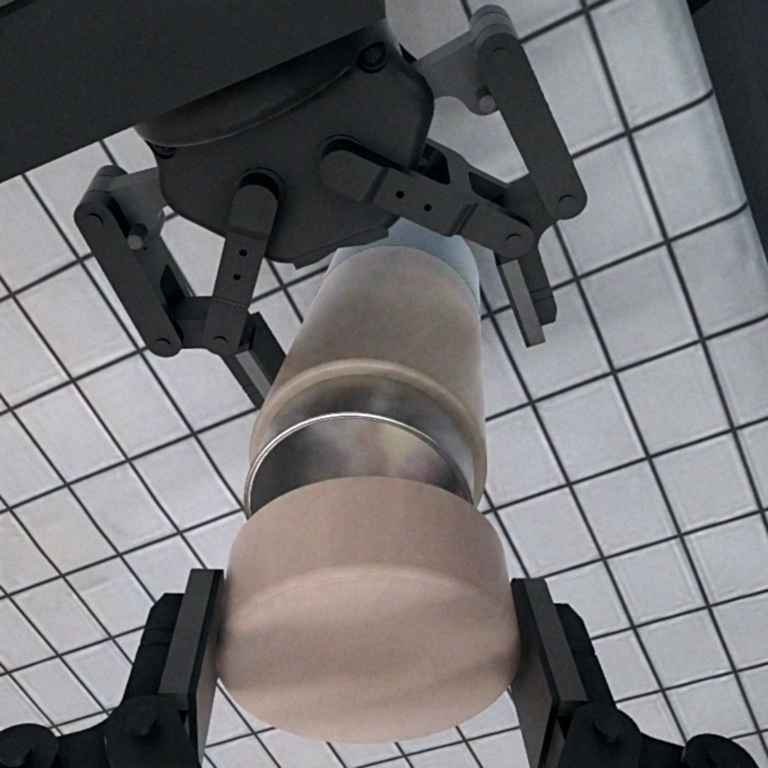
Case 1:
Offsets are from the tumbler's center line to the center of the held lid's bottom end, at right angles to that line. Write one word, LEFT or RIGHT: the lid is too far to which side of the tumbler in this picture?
RIGHT
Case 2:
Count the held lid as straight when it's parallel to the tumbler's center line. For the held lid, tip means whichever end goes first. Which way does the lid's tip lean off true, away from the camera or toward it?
Toward
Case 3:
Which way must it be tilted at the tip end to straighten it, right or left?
right
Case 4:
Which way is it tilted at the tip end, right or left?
left
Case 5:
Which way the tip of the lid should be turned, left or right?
It should be turned to the right.
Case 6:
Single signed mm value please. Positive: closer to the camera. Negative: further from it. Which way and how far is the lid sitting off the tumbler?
-6
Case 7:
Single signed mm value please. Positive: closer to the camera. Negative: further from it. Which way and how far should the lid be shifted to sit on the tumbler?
6
